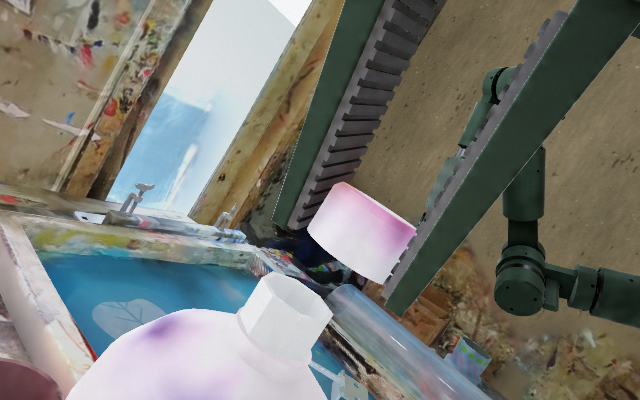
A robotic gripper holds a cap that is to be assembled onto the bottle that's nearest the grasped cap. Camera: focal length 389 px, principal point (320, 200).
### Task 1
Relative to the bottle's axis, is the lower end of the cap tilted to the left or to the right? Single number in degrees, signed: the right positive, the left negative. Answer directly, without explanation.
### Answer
-1

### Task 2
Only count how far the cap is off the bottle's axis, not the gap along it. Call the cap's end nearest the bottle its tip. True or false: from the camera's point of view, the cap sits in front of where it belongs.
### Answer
False

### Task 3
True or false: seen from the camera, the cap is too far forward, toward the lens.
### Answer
False

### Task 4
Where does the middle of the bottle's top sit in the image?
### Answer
(298, 296)

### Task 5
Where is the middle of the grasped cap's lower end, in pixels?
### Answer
(348, 254)

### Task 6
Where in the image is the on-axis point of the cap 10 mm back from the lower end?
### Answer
(368, 224)

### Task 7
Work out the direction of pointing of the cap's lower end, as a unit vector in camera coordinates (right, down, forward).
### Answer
[-0.53, 0.84, 0.12]

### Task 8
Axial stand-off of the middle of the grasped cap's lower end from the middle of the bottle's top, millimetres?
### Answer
16.7 mm

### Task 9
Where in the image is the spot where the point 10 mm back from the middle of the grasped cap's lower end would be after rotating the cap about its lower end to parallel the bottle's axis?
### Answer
(368, 223)

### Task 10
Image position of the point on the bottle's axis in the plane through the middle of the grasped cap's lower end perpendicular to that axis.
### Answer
(330, 245)

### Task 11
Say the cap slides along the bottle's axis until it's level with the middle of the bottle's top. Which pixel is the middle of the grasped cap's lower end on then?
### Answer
(316, 303)
